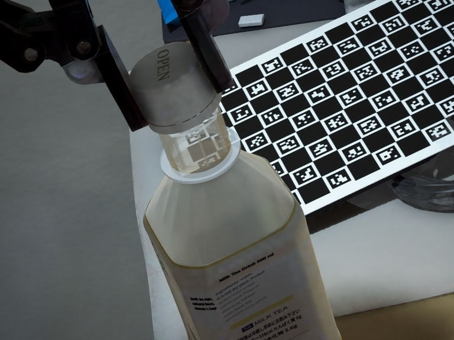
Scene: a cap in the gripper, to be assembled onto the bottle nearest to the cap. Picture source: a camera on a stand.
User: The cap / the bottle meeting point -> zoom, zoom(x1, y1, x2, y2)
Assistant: zoom(100, 40, 220, 160)
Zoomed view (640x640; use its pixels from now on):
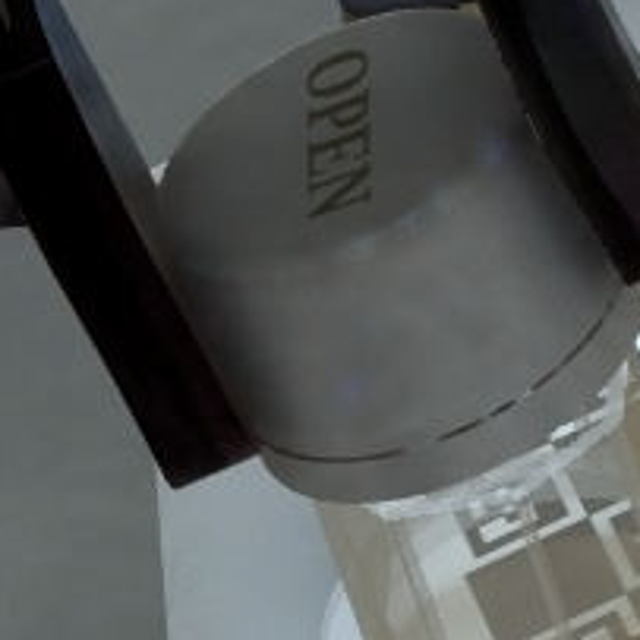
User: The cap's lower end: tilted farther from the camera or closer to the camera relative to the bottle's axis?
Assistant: Closer
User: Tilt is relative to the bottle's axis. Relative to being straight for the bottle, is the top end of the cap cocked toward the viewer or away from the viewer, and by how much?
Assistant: Away from the viewer, 6°
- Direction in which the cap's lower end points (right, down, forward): [0.37, 0.74, 0.56]
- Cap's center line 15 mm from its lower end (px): (371, 201)
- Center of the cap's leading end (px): (452, 361)
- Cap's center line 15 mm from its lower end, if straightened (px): (398, 203)
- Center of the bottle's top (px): (465, 401)
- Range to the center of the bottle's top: 62.9 cm
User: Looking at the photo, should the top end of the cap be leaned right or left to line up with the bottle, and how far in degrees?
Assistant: Right, 7°
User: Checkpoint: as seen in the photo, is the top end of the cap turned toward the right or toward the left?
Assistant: left
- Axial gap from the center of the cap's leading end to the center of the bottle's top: 0.0037 m
